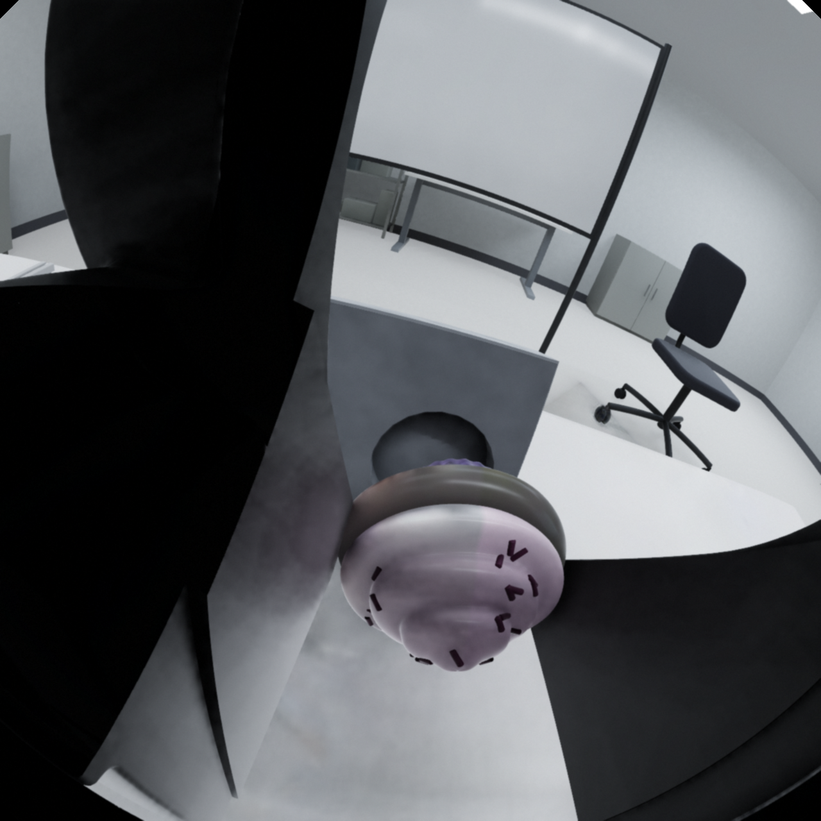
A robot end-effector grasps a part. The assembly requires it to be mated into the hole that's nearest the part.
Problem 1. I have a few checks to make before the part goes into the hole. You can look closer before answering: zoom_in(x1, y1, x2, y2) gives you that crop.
zoom_in(170, 300, 650, 780)
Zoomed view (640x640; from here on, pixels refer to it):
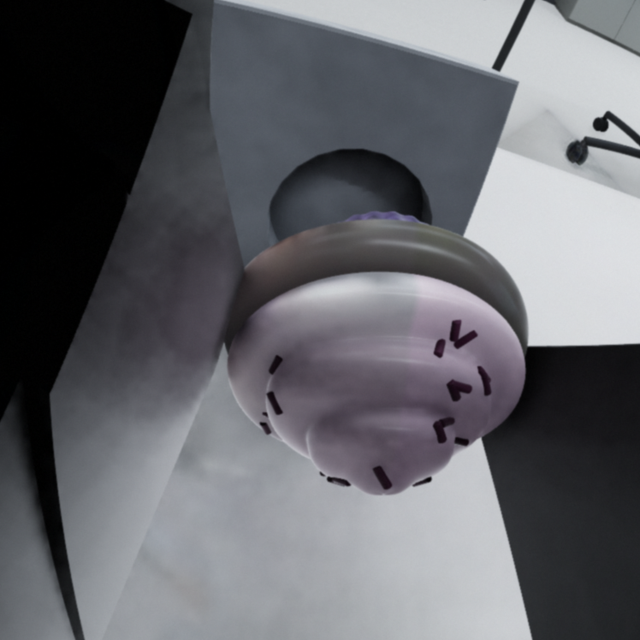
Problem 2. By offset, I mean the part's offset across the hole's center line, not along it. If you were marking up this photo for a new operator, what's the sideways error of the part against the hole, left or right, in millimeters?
Right, 5 mm
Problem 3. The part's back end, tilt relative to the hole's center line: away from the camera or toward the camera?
Away
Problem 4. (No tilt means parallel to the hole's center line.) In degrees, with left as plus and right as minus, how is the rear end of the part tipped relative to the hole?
+7°
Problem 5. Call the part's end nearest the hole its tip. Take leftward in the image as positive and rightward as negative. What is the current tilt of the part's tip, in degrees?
-7°
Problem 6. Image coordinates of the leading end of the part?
(379, 265)
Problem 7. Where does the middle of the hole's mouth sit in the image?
(350, 228)
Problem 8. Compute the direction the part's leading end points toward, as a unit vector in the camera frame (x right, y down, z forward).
[0.07, -0.43, 0.90]
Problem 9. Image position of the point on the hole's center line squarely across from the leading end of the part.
(357, 269)
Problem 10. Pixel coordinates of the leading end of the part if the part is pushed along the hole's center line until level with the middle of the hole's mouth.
(369, 225)
